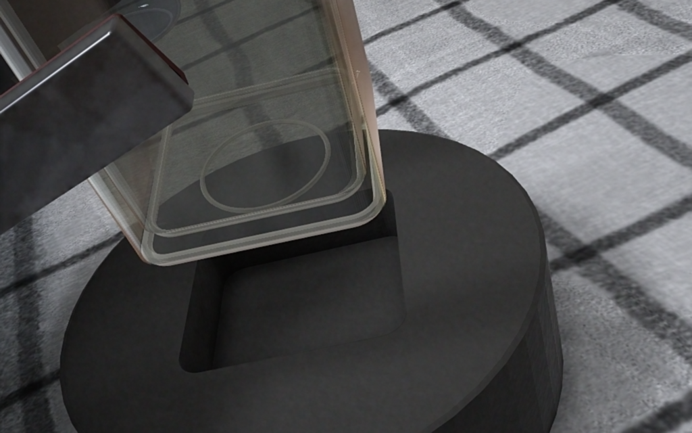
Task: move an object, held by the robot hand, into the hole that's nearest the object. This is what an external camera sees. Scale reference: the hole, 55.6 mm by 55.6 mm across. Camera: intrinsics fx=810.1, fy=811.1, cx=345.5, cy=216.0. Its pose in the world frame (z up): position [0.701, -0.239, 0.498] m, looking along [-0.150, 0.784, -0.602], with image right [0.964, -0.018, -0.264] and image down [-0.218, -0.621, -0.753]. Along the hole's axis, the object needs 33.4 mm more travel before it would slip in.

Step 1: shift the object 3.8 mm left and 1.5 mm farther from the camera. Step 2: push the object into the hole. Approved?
Not yet. Tilt the object's tail end 6° farther from the camera, pivoting on its bottom. Then make that move, and push it straight in.
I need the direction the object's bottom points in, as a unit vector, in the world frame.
[-0.02, 0.10, -0.99]
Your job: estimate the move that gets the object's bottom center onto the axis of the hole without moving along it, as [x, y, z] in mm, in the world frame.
[-4.1, 0.4, 0.0]
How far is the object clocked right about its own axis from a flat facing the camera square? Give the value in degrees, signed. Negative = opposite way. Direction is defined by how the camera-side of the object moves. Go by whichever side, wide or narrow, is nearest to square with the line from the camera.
-16
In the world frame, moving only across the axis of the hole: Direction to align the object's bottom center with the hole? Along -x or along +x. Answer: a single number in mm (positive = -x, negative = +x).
+4.1
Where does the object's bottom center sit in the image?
(265, 165)
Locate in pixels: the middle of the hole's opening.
(292, 272)
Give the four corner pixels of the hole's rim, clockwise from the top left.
(203, 226), (392, 183), (407, 330), (175, 377)
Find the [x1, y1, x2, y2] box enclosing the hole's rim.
[175, 183, 407, 377]
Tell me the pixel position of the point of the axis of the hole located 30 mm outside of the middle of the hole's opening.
(253, 180)
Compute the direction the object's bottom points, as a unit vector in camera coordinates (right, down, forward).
[0.24, 0.69, 0.68]
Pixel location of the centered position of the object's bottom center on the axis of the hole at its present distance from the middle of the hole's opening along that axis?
(248, 168)
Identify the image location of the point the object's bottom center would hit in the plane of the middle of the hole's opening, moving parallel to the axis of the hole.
(308, 269)
